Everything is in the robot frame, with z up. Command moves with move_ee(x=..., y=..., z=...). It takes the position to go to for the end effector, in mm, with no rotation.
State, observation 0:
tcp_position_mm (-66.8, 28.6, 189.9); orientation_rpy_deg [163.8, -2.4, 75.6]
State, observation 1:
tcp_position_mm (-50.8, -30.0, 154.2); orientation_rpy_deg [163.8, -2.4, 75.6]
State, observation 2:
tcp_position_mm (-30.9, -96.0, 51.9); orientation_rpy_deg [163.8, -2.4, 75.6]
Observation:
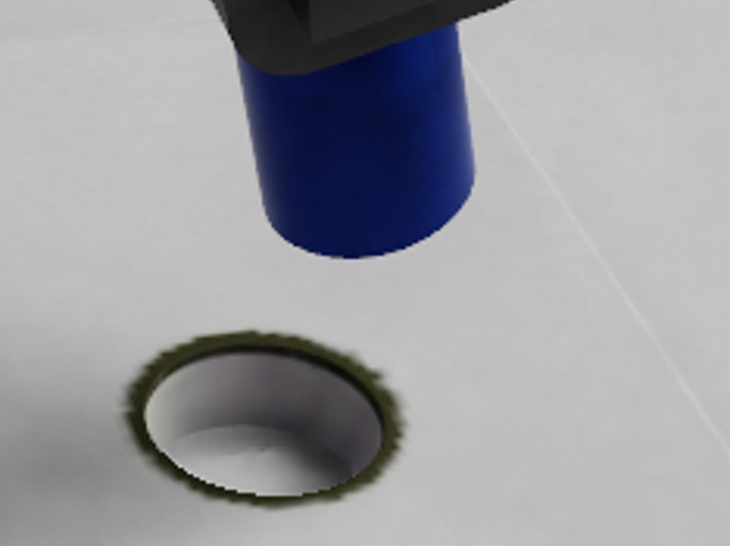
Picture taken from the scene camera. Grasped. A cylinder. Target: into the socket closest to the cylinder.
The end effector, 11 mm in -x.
move_ee(x=-41.9, y=-96.0, z=51.9)
